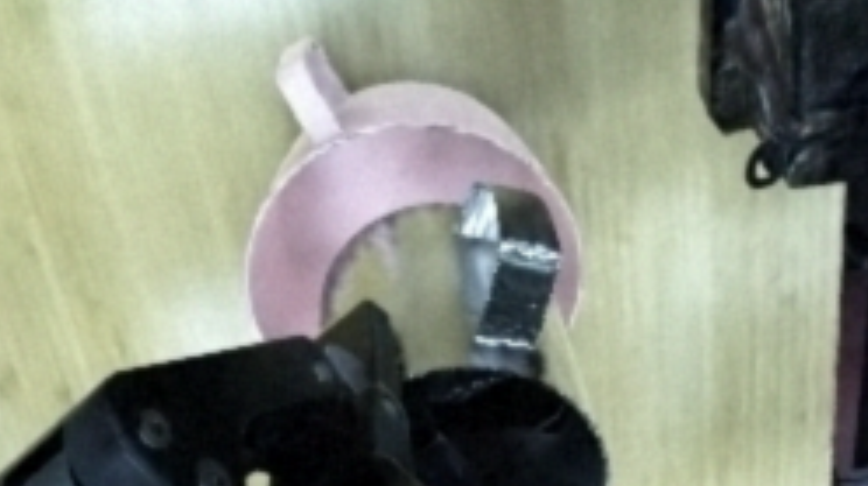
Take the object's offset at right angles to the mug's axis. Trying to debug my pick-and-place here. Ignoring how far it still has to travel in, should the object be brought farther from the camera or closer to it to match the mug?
Farther

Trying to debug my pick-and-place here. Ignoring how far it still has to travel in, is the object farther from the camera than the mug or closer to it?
Closer

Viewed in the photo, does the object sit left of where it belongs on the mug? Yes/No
No

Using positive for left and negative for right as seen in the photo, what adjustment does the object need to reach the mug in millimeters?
+6.6 mm
